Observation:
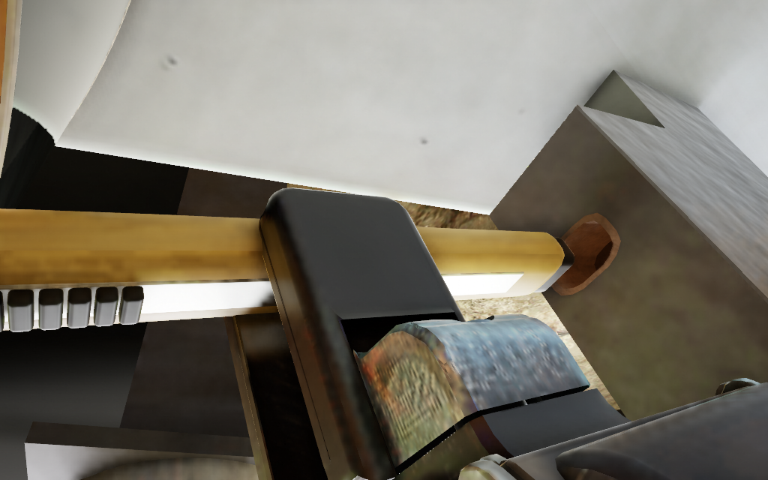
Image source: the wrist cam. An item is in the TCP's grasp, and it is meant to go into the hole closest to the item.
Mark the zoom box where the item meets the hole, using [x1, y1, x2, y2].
[420, 140, 700, 420]
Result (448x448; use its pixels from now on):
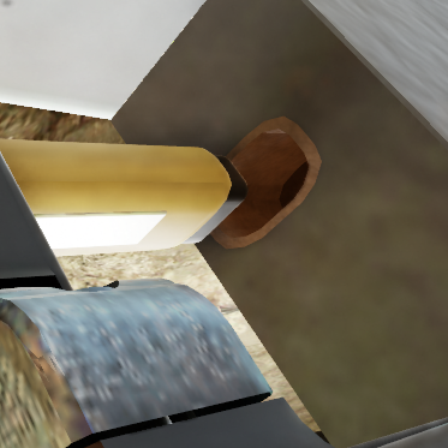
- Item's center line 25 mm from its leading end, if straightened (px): (77, 203)
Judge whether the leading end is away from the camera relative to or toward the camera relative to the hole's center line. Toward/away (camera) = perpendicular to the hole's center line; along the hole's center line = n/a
Away
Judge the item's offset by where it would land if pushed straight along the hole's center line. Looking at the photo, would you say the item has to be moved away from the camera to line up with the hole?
No
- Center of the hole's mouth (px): (254, 185)
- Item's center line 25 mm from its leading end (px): (74, 201)
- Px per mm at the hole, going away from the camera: 6.9
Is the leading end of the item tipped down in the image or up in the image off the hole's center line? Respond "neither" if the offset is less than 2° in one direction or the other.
neither
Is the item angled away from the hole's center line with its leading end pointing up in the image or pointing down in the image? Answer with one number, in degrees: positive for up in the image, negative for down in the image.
-0.5
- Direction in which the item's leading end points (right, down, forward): [0.83, 0.02, 0.55]
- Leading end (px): (214, 199)
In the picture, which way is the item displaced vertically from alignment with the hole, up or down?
Down
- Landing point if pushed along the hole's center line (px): (224, 199)
